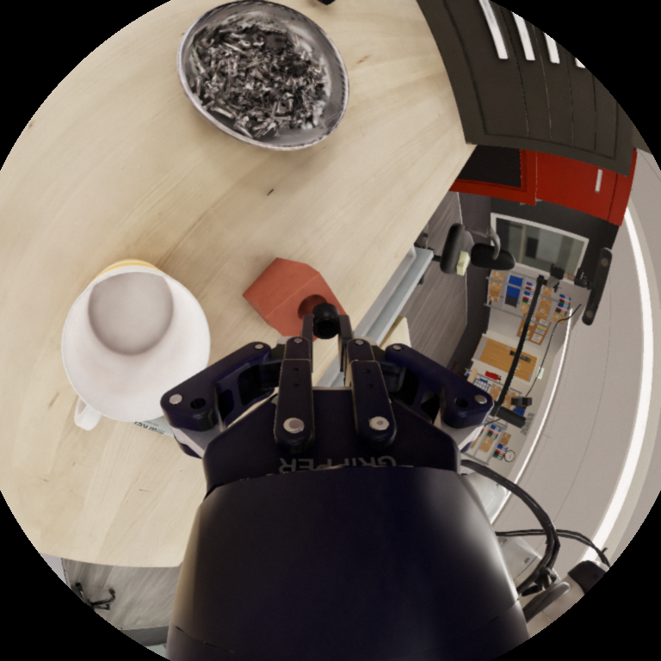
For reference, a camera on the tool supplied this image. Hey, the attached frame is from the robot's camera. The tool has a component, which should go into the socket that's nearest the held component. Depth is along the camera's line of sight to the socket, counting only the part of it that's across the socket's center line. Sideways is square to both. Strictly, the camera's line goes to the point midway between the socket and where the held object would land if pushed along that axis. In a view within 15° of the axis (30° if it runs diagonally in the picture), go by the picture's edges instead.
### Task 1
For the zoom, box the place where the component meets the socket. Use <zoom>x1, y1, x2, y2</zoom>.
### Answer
<zoom>280, 260, 380, 360</zoom>
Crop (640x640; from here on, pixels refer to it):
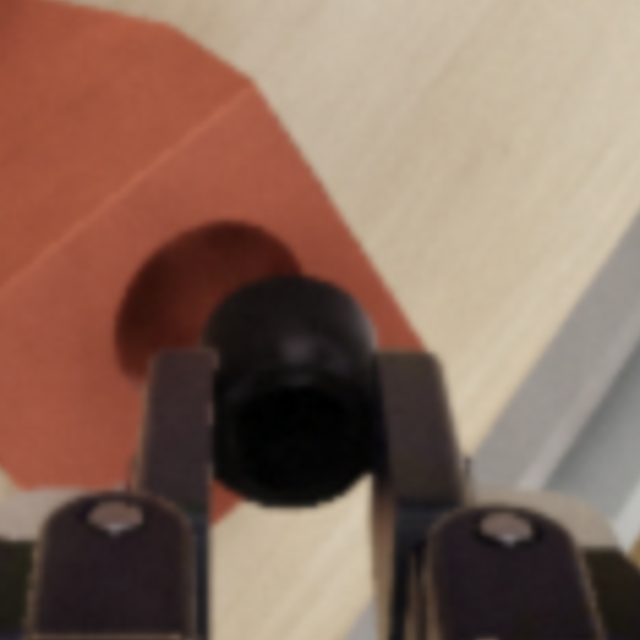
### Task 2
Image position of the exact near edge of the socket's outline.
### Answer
(148, 255)
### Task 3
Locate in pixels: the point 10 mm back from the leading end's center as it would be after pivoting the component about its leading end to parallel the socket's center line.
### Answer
(325, 392)
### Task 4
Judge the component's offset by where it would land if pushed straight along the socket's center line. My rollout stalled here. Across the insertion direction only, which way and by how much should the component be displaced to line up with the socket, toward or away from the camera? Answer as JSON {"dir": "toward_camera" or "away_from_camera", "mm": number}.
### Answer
{"dir": "toward_camera", "mm": 7.0}
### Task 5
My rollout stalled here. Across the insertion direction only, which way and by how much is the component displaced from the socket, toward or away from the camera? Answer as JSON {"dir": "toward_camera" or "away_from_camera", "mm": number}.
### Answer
{"dir": "away_from_camera", "mm": 7.0}
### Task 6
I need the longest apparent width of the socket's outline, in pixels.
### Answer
211
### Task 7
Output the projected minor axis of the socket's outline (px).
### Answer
172
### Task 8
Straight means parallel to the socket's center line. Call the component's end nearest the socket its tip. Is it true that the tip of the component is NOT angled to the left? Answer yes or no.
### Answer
yes
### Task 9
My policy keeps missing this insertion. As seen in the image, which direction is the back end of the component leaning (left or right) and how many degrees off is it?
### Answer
Left, 20 degrees
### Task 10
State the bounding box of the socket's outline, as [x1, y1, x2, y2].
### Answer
[114, 221, 306, 413]
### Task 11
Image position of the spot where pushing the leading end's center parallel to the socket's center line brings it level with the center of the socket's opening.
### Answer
(268, 335)
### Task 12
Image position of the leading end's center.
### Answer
(286, 353)
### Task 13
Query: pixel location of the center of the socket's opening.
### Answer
(212, 319)
